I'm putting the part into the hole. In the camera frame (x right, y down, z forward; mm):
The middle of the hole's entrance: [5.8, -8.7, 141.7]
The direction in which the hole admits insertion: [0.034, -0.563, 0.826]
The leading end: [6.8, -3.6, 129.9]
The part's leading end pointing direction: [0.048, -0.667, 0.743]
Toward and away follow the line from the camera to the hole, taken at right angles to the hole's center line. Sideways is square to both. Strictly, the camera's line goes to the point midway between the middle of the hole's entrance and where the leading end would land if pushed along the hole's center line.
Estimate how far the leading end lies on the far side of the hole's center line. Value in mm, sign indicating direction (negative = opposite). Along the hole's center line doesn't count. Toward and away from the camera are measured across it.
-2.3
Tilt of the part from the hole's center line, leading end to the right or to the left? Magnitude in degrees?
right, 1°
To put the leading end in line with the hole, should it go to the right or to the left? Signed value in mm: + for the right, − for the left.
-1.5
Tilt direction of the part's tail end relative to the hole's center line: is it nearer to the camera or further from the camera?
further
